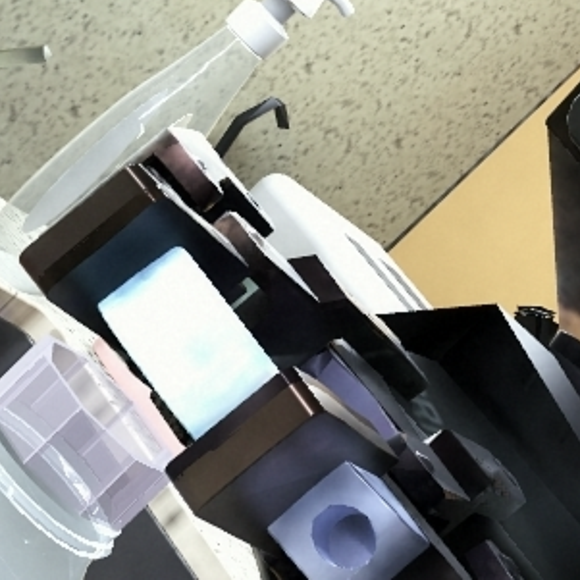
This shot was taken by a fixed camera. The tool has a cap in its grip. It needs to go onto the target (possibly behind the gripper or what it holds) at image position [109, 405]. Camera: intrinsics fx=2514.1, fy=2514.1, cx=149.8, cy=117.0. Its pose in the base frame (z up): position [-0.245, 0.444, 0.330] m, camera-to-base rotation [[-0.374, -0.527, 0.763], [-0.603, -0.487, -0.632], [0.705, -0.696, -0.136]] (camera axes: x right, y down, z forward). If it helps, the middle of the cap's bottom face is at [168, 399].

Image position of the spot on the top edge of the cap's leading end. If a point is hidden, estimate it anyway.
[96, 305]
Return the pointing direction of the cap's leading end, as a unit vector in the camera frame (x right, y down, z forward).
[-0.79, 0.61, -0.02]
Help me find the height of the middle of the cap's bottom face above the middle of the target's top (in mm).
7 mm
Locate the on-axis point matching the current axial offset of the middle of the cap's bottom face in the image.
[146, 368]
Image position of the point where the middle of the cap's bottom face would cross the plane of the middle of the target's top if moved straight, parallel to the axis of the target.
[130, 436]
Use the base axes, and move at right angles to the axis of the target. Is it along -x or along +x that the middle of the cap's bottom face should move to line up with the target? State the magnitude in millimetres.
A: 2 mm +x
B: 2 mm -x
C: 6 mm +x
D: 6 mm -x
C
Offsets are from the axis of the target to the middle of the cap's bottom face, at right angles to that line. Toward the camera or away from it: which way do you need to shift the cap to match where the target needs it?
Away
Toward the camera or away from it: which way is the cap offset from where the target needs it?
Toward
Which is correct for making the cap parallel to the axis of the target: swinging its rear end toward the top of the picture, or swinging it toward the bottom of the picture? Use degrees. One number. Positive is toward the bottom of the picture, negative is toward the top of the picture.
-6
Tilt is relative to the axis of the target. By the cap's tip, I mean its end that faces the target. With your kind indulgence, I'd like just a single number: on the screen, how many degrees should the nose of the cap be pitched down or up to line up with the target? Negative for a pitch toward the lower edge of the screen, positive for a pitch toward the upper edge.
-6°
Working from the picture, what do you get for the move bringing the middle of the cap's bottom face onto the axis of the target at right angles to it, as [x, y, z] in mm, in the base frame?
[6.3, 1.0, 0.0]
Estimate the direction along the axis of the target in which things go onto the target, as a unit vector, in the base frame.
[0.00, 0.00, -1.00]
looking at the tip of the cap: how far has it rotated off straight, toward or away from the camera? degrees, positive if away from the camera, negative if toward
-10°
